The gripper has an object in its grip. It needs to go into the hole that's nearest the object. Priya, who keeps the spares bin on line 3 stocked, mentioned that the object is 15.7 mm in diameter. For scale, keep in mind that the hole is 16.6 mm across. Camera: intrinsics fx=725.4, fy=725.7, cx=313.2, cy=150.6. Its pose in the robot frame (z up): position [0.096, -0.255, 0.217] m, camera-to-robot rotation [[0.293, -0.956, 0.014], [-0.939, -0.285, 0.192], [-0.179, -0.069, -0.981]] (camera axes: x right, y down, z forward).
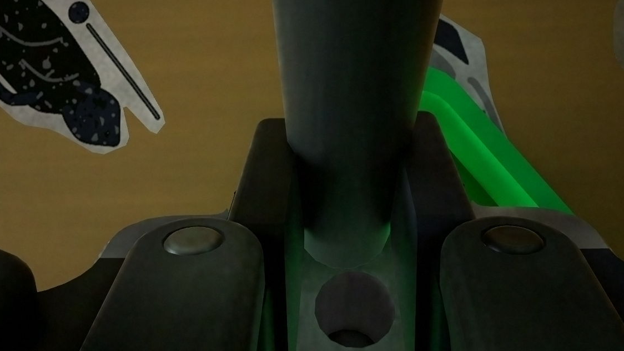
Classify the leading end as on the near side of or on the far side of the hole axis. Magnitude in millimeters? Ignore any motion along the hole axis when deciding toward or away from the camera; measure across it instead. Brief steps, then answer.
Leading end at (343, 227), hole at (354, 308)
Gap along the axis ≈ 32.0 mm
Pushed straight in, it lands at (337, 299)
Its miss has a component of 7.0 px to the far side
Scale that way ≈ 4.52 px/mm
Offset = 7.0 / 4.52 = 1.5 mm
Answer: Far side, 1.5 mm

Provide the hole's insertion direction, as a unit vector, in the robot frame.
[-0.52, 0.00, -0.85]

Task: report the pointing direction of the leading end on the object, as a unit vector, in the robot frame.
[-0.40, 0.03, -0.92]

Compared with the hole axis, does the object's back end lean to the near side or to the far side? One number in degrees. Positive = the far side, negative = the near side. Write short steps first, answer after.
Leading end at (343, 227)
50 mm back along its center line: (351, 73)
If it were straight, that would be at (358, 23)
The difference has a component of 46.6 px to the near side
At about 6.59 px/mm, that's 46.6 / 6.59 = 7.1 mm
Its back end leans asin(7.1 / 50) = 8° that way, so its leading end points to the far side
Answer: -8

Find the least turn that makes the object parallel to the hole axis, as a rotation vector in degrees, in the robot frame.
[-2, 8, 1]

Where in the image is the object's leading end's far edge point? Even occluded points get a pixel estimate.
(347, 185)

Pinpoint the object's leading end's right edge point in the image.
(389, 232)

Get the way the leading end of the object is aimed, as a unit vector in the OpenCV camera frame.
[0.02, 0.44, 0.90]

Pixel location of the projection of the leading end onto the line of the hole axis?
(363, 237)
